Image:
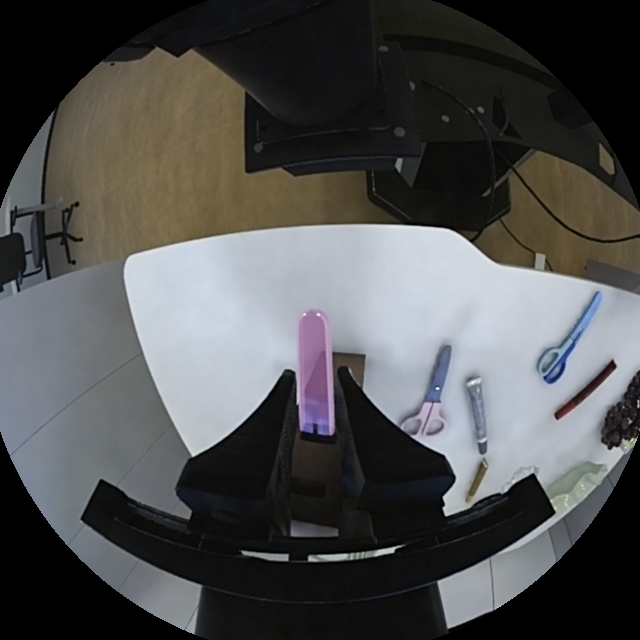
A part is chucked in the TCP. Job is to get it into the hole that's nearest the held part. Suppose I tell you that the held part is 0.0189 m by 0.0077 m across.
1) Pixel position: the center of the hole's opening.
(319, 436)
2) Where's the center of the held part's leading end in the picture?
(317, 428)
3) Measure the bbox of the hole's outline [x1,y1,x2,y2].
[299, 428, 337, 444]
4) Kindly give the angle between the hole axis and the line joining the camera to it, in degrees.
40.3°
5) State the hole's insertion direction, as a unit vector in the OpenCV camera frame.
[0.01, 0.93, 0.36]
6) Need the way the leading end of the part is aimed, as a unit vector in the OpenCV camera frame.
[0.02, 0.94, 0.34]
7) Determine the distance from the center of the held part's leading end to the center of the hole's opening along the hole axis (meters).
0.0050 m
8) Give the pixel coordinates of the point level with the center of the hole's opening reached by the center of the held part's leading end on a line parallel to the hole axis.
(317, 434)
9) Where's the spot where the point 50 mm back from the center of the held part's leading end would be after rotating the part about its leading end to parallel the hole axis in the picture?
(314, 350)
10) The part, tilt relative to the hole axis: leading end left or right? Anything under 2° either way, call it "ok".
ok
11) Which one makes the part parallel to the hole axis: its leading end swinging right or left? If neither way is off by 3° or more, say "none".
none
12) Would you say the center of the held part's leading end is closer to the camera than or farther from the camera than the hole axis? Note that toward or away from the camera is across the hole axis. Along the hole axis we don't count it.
Farther
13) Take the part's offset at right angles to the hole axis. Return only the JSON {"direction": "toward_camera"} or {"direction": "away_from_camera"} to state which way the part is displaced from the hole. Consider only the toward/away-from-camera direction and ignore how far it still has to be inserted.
{"direction": "away_from_camera"}
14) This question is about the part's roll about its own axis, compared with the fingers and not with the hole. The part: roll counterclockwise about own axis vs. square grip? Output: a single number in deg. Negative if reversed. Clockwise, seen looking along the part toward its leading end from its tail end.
-14.6
